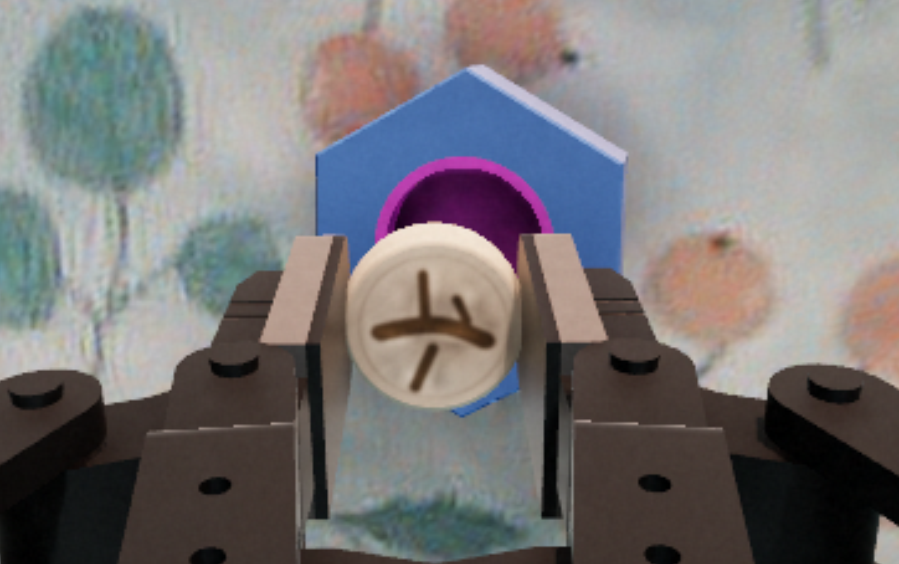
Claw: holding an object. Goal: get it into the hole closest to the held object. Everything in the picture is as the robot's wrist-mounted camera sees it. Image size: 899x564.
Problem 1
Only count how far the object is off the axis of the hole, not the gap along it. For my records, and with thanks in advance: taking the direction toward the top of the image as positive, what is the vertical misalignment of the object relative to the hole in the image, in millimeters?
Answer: -3.5 mm

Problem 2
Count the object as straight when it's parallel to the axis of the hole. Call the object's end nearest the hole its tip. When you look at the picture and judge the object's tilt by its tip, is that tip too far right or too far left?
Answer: The tip is too far left.

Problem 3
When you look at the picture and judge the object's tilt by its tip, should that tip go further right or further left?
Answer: The tip should go further right.

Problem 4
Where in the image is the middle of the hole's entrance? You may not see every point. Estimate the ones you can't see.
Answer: (463, 247)

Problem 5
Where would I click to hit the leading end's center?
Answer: (433, 305)

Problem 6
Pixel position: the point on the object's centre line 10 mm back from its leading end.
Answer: (433, 327)

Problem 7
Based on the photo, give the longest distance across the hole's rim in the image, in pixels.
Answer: 160 px

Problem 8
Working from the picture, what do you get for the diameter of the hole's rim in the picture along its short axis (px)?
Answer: 154 px

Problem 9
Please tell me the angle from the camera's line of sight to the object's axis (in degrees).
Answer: 18°

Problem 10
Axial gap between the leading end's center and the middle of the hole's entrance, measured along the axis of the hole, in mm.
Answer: Unclear when looking along the axis: roughly 24 to 44 mm. A look from the side would settle it.

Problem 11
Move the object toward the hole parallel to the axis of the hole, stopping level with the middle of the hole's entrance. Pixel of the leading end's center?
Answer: (466, 269)

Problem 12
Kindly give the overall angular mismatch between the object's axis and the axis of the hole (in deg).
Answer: 12°

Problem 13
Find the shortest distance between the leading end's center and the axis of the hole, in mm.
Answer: 3.6 mm
